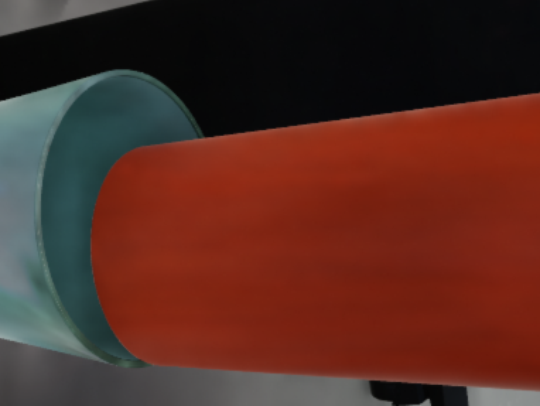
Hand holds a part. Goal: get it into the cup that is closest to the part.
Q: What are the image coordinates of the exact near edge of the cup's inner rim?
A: (40,212)

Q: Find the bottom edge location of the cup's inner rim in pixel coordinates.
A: (145,360)

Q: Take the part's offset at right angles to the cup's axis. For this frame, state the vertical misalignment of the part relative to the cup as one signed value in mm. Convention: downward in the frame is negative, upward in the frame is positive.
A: -6.3 mm

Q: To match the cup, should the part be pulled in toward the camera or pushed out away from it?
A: Pulled in

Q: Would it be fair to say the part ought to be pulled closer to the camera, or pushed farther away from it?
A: pulled

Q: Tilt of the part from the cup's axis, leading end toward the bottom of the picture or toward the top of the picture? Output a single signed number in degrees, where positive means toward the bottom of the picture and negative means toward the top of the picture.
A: 2

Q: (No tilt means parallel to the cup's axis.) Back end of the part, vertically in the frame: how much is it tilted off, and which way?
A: 2°, up

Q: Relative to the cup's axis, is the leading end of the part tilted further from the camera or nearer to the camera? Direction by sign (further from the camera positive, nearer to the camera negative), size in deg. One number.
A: -4

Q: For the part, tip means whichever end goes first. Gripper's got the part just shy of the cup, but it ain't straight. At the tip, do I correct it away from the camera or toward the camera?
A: Away

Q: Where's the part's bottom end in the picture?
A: (153,252)

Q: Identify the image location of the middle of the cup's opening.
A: (139,213)
